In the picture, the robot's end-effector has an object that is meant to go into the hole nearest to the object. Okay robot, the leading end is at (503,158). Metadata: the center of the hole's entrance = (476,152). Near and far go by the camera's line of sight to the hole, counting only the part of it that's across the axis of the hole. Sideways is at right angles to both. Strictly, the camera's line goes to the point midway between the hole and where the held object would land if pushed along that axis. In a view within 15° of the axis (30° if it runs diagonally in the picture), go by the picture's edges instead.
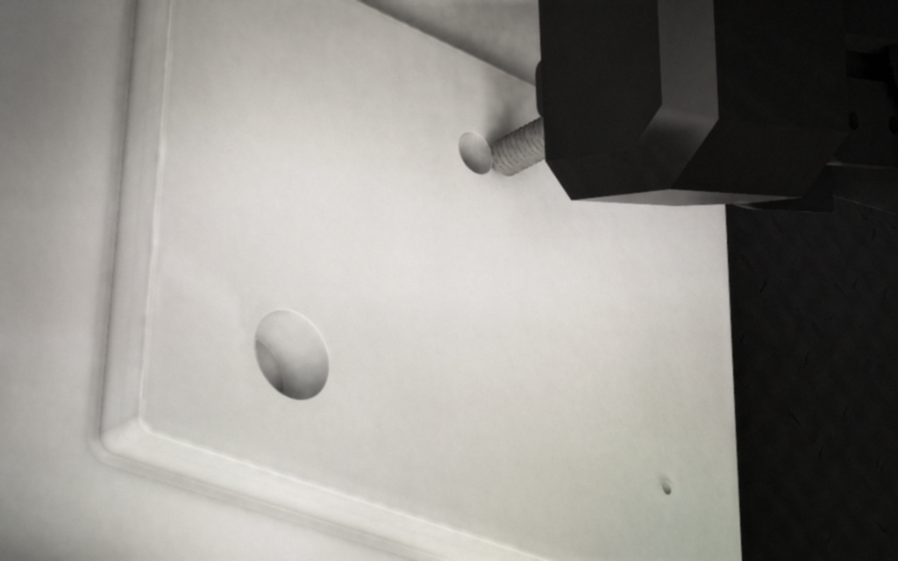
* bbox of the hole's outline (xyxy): [459, 131, 492, 173]
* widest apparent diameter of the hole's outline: 45 px
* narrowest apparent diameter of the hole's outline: 29 px
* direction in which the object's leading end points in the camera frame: [-0.70, 0.33, 0.64]
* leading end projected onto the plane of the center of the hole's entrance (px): (495,162)
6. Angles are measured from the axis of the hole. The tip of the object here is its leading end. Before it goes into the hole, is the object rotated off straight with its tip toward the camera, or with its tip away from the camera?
It's rotated with its tip toward the camera.
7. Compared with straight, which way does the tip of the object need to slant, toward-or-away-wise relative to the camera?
Away from the camera
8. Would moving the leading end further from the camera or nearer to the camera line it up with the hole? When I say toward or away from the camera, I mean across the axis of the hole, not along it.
nearer
